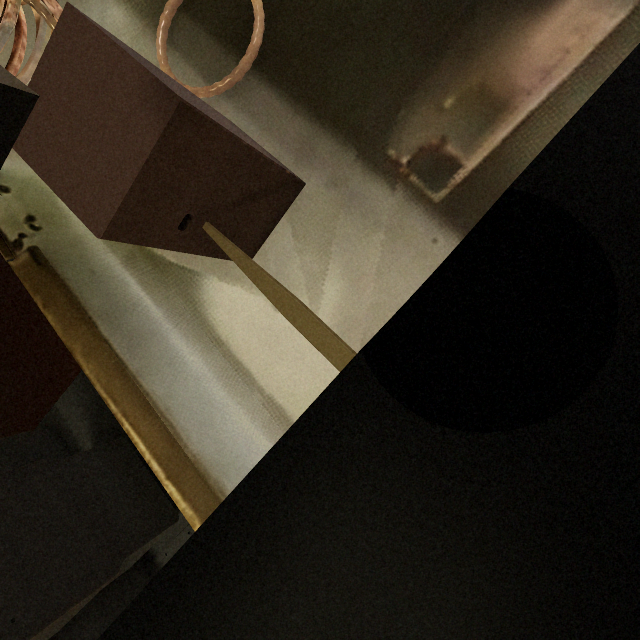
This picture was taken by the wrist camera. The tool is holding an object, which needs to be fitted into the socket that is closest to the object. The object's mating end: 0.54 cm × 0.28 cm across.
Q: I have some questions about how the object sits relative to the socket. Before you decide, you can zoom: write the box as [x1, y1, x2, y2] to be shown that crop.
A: [160, 160, 270, 270]
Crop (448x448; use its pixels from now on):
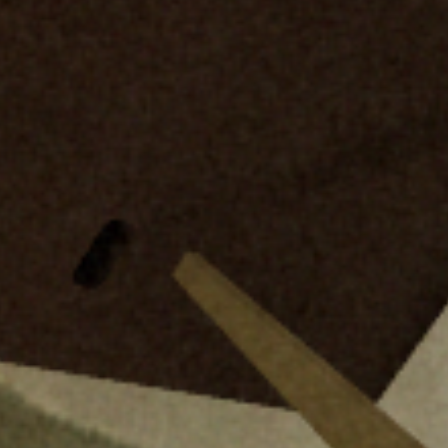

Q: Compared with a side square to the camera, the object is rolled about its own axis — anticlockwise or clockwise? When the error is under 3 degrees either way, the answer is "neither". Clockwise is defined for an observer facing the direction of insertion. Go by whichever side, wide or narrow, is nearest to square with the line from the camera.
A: Anticlockwise

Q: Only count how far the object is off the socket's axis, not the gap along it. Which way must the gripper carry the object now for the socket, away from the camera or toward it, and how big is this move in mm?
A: Toward the camera, 3.0 mm.

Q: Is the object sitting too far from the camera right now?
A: Yes

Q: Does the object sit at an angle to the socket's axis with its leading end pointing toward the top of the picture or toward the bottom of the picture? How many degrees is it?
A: 0 degrees
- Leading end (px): (185, 264)
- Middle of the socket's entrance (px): (103, 254)
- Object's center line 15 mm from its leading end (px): (307, 382)
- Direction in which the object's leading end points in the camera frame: [-0.71, -0.67, 0.23]
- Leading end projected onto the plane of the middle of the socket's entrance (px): (154, 235)
